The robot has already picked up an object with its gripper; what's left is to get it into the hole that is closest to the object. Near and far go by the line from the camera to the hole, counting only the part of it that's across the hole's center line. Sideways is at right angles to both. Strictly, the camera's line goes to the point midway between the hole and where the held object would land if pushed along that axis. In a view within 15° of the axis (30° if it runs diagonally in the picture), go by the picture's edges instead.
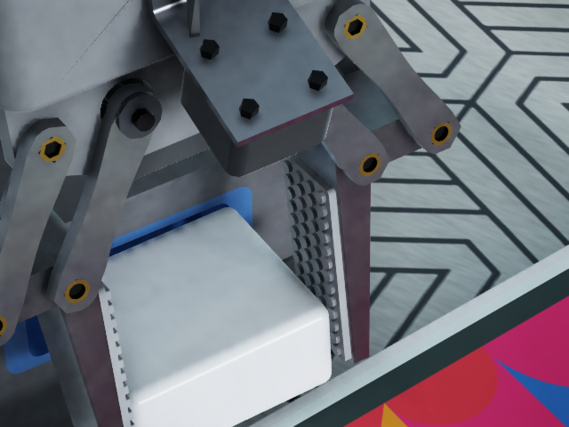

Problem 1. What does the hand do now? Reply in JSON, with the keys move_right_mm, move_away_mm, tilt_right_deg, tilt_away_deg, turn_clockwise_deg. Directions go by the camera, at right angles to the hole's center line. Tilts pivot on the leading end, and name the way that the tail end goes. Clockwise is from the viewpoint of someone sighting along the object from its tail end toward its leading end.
{"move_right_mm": -2.4, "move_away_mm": 1.6, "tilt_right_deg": -3, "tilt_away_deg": 5, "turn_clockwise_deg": 0}
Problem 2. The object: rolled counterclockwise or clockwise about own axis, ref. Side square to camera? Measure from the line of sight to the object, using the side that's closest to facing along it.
Clockwise
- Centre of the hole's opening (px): (130, 280)
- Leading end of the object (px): (139, 277)
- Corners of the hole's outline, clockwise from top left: (20, 286), (229, 200), (231, 274), (30, 360)
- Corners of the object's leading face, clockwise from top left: (36, 284), (229, 201), (235, 270), (48, 353)
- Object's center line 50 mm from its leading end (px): (234, 391)
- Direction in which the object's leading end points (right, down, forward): [-0.52, -0.54, 0.66]
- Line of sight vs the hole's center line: 52°
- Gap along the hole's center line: 2 mm
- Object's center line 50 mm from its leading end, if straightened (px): (232, 405)
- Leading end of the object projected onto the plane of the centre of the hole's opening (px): (135, 271)
